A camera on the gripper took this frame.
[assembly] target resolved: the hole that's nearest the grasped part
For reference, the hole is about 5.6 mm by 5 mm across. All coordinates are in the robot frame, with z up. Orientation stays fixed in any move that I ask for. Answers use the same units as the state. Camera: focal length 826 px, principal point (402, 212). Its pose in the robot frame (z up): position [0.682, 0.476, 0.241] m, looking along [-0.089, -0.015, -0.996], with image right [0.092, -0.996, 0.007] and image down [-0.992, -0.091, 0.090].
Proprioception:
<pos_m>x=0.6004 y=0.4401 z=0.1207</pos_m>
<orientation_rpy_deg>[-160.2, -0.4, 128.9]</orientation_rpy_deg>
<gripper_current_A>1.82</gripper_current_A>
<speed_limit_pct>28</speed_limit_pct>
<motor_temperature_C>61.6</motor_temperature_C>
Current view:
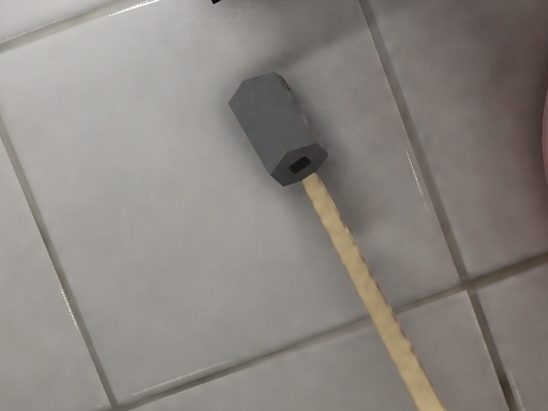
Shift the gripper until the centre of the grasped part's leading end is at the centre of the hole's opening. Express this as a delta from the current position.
x=0.0035 y=0.0038 z=-0.0050
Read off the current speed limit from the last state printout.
28%
